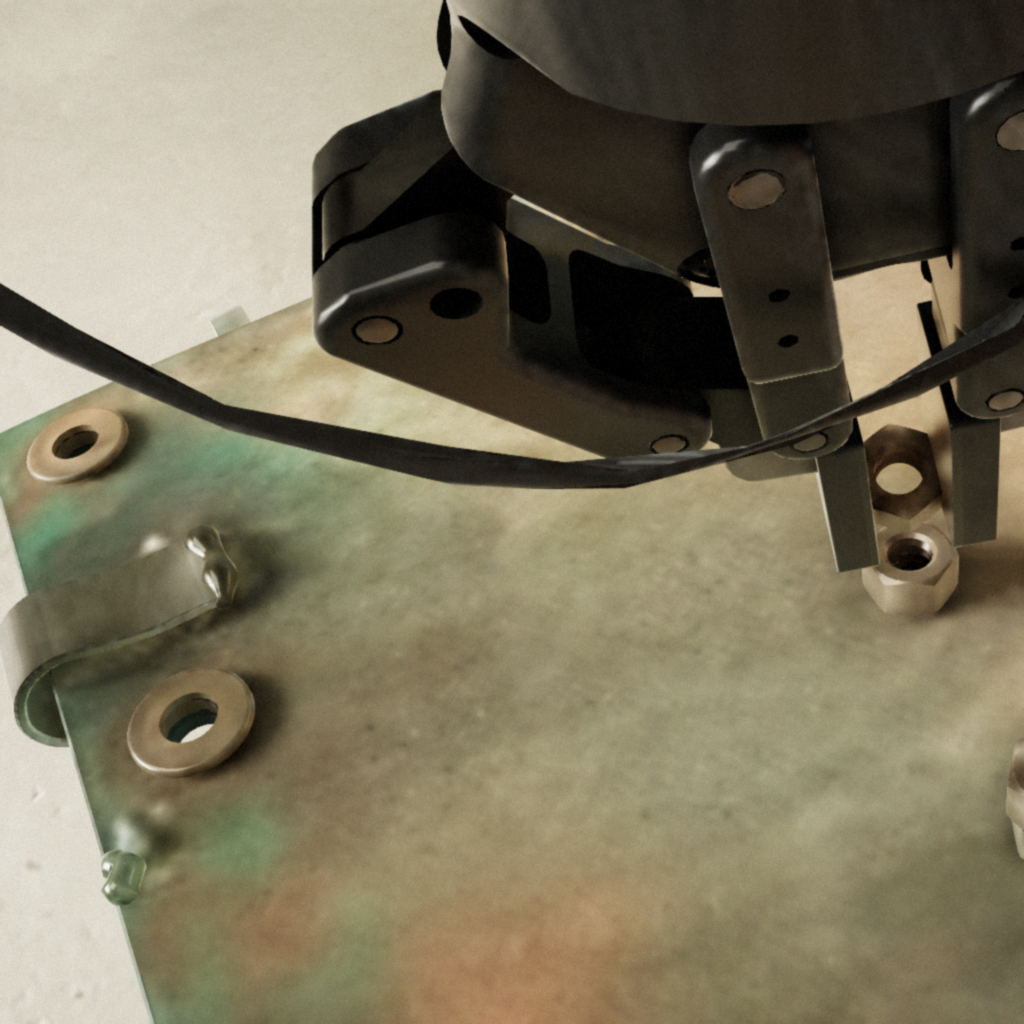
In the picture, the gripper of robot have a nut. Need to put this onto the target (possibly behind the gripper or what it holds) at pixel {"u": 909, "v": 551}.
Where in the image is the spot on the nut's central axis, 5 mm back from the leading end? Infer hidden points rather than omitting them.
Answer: (899, 477)
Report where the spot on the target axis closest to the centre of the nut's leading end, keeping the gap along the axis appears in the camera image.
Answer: (909, 477)
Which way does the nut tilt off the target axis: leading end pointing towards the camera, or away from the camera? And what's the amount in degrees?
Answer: away, 27°
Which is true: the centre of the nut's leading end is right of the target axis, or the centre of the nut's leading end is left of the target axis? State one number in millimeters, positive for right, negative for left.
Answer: -1.6
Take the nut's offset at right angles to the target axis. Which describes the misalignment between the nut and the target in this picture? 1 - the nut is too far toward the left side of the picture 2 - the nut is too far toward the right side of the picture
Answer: 1
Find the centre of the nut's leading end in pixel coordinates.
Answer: (899, 486)
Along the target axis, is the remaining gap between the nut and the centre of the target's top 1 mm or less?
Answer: no
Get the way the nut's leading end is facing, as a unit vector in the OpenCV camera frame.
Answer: [0.25, 0.28, 0.93]
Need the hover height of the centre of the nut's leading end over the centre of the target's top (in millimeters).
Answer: 17.9 mm
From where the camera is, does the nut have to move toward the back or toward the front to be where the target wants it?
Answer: back
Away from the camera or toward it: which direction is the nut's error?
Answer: Toward the camera.
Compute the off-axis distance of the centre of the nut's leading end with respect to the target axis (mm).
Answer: 2.6 mm
